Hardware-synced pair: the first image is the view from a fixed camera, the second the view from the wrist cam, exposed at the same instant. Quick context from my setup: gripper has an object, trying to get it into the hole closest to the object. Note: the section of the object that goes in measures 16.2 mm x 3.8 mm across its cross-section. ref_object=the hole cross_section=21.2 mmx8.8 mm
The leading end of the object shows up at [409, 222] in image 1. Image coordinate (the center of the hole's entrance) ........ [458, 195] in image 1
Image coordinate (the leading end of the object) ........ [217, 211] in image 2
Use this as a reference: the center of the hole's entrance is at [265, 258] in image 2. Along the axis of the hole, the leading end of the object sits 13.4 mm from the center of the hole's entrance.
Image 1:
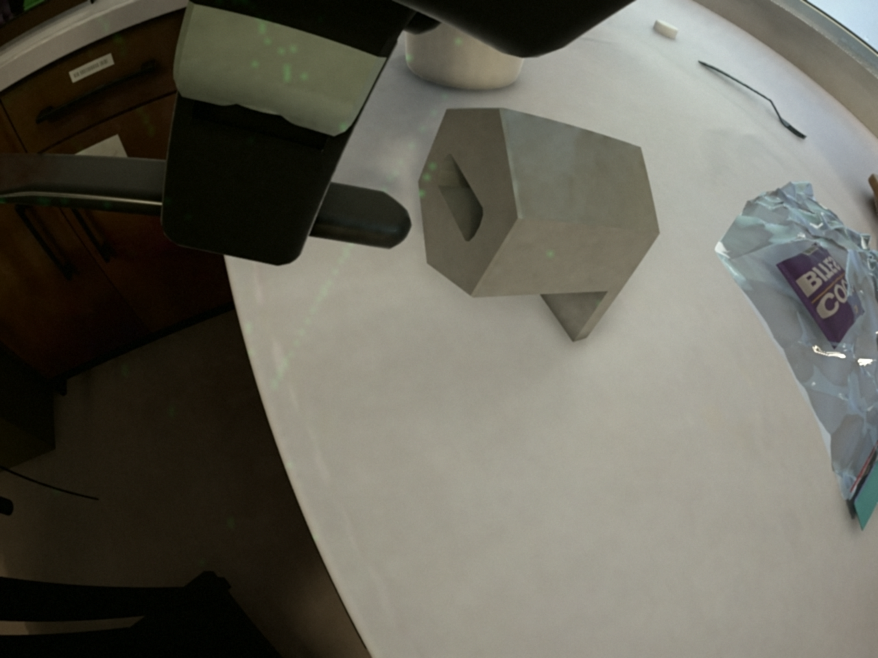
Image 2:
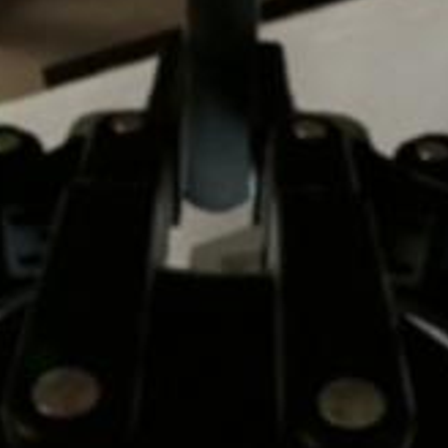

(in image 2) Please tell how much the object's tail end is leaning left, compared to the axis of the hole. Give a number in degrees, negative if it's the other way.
-10

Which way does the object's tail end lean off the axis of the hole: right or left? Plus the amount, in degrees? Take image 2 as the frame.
Right, 10°

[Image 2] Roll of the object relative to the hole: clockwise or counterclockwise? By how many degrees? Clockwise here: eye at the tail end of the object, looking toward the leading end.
Counterclockwise, 11°

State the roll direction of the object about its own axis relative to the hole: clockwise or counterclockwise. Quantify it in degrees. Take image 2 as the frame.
Counterclockwise, 11°

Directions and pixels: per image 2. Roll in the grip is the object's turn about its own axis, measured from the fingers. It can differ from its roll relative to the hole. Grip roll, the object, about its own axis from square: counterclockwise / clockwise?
Counterclockwise

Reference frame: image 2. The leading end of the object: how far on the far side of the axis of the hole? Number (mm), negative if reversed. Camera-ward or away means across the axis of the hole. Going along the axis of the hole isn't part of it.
+0.7

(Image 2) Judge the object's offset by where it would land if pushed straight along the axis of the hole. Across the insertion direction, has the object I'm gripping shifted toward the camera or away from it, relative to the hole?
It has shifted away from the camera.

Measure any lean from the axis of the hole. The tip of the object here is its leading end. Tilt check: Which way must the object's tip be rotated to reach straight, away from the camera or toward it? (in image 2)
The tip must be rotated 5° toward the camera.

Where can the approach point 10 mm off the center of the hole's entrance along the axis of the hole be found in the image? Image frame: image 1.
[412, 192]

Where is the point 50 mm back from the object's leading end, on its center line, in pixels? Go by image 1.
[127, 182]

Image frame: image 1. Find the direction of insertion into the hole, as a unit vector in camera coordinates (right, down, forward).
[0.89, -0.09, 0.44]

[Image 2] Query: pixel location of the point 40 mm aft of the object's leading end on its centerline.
[222, 40]

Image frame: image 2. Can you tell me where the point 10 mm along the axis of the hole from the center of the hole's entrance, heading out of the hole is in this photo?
[259, 220]

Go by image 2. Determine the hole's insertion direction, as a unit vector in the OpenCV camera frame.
[0.16, 0.96, 0.21]

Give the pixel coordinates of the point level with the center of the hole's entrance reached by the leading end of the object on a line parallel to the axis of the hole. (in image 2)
[225, 263]

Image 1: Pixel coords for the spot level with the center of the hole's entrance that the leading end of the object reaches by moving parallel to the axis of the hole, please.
[474, 224]

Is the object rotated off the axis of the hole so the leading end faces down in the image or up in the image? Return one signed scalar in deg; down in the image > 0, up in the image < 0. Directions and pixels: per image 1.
+10

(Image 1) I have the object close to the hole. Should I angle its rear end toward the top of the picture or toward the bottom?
Bottom

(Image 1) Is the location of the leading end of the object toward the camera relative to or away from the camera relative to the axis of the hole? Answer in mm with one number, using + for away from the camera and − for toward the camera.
-7.1

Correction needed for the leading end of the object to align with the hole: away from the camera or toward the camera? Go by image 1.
Away
